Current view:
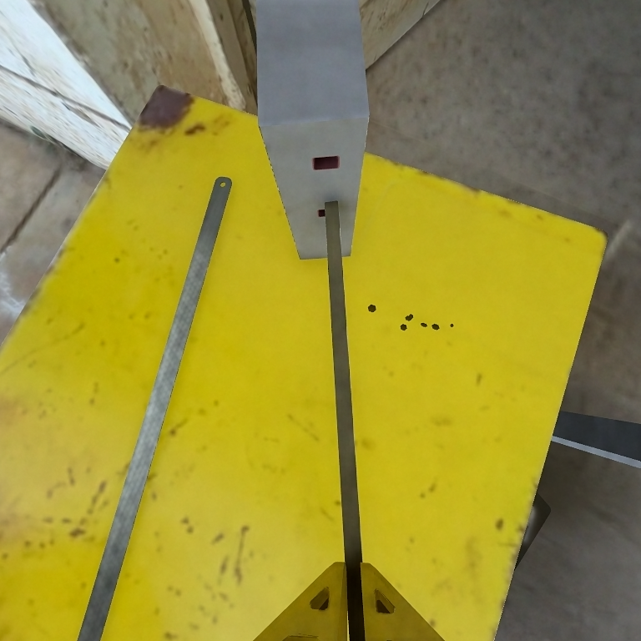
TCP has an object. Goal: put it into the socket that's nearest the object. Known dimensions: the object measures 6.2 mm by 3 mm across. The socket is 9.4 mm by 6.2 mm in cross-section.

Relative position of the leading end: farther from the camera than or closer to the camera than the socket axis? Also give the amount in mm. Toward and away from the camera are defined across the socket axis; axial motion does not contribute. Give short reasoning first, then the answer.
Leading end at (331, 202), socket at (328, 212)
Gap along the axis ≈ 1.1 mm
Pushed straight in, it lands at (331, 200)
Its miss has a component of 11.8 px closer to the camera
Scale that way ≈ 1.21 px/mm
Offset = 11.8 / 1.21 = 9.8 mm
So: Closer, 9.8 mm
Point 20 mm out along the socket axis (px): (330, 251)
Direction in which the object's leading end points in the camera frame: [-0.05, -0.98, 0.20]
